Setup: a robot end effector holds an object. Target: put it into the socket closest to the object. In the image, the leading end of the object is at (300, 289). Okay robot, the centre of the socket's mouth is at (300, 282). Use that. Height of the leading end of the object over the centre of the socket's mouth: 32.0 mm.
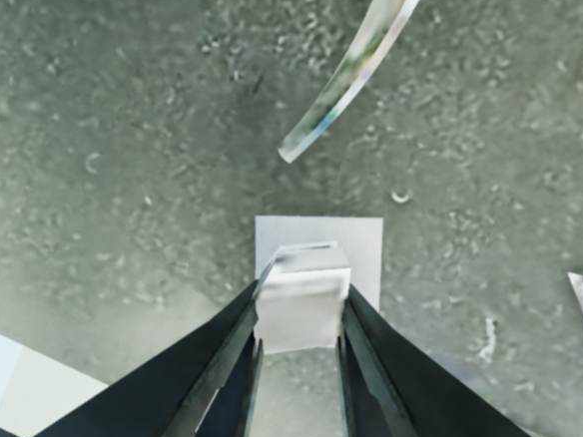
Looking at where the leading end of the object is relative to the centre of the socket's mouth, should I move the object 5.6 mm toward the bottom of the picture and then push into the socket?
No. Tilt the object's rear end 12 degrees toward the top of the picture, pivoting on its leading end. Then make that move, and slide it straight in.
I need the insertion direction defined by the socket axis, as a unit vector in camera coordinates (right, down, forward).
[0.01, -0.08, 1.00]
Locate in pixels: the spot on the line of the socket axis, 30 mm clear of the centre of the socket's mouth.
(299, 301)
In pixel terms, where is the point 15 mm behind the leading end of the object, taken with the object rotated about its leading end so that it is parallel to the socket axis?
(299, 302)
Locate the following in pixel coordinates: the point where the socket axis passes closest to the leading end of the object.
(299, 302)
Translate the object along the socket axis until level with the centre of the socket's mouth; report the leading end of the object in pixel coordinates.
(301, 272)
